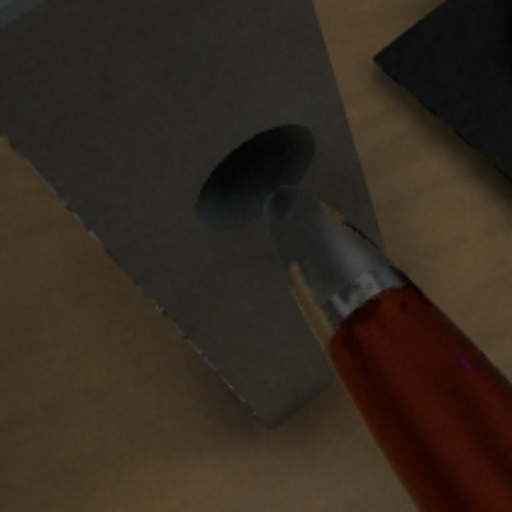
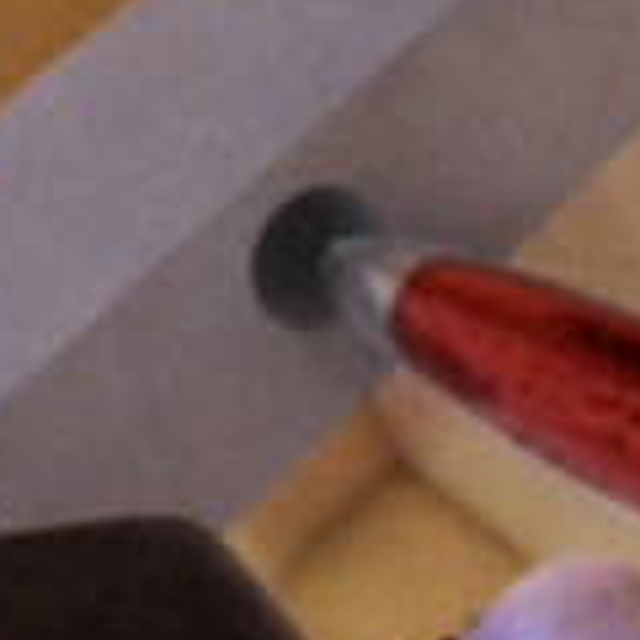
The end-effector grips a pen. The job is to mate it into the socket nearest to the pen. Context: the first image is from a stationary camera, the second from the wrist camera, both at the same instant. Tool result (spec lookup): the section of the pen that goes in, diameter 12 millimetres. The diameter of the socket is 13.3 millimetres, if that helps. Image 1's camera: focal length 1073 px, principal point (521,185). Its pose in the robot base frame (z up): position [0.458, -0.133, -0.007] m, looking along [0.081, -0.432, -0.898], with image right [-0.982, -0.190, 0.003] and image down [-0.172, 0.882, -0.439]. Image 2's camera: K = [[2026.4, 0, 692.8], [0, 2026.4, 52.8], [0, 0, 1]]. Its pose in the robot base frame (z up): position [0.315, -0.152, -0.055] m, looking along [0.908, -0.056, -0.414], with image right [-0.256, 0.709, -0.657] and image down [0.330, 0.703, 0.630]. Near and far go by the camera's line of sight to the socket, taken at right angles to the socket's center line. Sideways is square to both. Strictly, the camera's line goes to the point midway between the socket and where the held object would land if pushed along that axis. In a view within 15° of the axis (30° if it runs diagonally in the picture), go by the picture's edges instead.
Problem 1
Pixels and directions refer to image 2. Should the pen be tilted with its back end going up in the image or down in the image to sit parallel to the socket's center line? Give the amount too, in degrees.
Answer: 0 deg

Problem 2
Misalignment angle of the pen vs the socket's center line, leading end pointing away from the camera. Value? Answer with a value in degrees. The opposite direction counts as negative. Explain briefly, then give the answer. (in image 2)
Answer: If it were straight, the pen would be seen about 33° from end-on
It's seen about 37° from end-on
Its back end leans 37 - 33 = 4° away from the camera, so its leading end points towards the camera
So: -4

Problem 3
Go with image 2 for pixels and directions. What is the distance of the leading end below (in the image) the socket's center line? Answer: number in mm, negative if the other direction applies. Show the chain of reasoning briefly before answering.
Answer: Leading end at (336,260), socket at (319,258)
Gap along the axis ≈ 2.7 mm
Pushed straight in, it lands at (320,252)
Its miss has a component of 5.7 px up in the image
Scale that way ≈ 11.55 px/mm
Offset = 5.7 / 11.55 = 0.5 mm
So: -0.5
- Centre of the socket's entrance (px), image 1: (257,178)
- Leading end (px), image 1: (279,197)
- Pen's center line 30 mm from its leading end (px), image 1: (475,457)
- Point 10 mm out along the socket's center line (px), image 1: (322,253)
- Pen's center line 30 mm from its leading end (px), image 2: (550,366)
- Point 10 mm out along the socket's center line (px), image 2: (378,287)
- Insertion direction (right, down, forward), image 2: [-0.63, -0.16, 0.76]
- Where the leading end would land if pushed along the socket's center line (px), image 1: (262,177)
